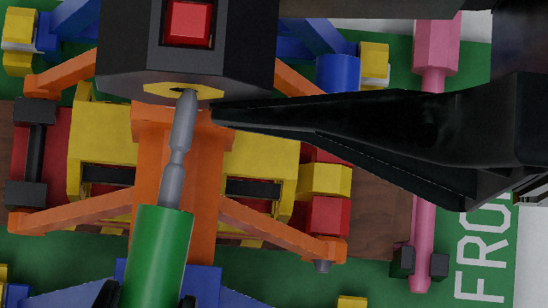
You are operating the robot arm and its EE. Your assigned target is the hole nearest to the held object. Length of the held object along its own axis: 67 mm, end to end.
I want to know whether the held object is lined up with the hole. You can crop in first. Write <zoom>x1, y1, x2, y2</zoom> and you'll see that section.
<zoom>100, 40, 240, 180</zoom>
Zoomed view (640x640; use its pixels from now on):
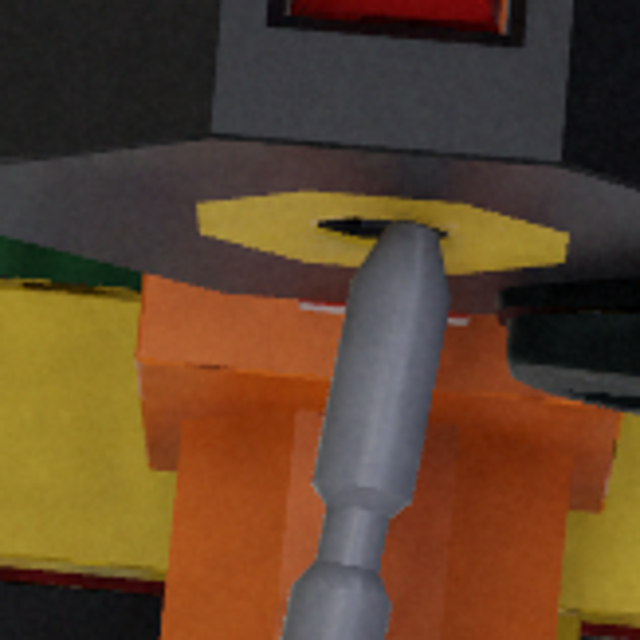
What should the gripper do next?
Swing the held object's rear end 7° to the right, pivoting on its leading end. Move the held object 1.8 mm to the left and 7.0 mm further from the camera. Then push it straight in.
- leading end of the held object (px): (413, 224)
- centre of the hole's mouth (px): (383, 231)
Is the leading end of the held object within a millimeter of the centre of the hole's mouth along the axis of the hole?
yes
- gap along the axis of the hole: 0.8 mm
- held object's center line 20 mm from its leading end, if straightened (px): (389, 560)
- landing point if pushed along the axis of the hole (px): (415, 211)
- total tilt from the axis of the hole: 7°
